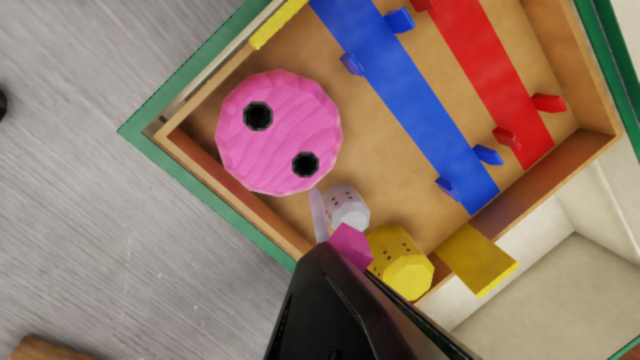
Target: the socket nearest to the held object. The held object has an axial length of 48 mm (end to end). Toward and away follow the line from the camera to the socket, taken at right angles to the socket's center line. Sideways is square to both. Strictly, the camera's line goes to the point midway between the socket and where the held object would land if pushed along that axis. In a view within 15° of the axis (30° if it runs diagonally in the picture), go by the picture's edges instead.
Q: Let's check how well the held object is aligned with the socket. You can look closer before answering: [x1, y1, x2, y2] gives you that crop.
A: [250, 120, 370, 240]
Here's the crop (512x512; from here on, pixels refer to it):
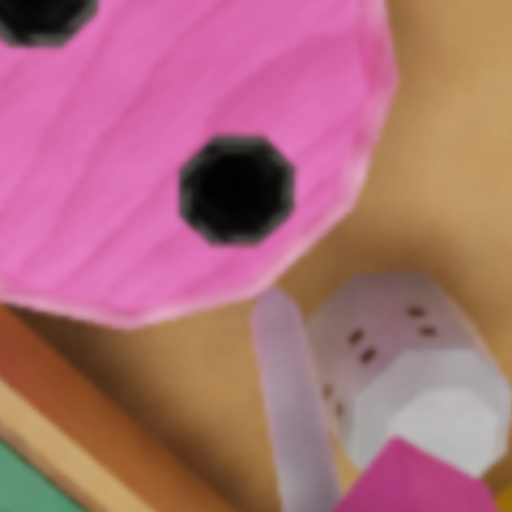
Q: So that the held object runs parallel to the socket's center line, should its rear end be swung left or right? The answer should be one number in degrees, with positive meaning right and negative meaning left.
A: 7
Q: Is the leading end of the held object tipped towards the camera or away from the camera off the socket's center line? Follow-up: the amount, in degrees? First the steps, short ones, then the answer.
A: If it were straight, the held object would be seen about 25° from end-on
It's seen about 28° from end-on
Its rear end leans 28 - 25 = 3° away from the camera, so its leading end points towards the camera
Answer: Towards, 3°
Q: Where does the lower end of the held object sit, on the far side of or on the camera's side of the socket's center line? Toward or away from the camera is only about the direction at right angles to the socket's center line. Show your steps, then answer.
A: Leading end at x=270, y=294, socket at x=237, y=191
Gap along the axis ≈ 6.4 mm
Pushed straight in, it lands at x=257, y=266
Its miss has a component of 76.4 px away from the camera
Scale that way ≈ 10.81 px/mm
Offset = 76.4 / 10.81 = 7.1 mm
Answer: Far side
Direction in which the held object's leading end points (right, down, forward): [-0.11, -0.44, 0.89]
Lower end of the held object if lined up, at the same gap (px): x=250, y=216
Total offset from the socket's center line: 7.2 mm
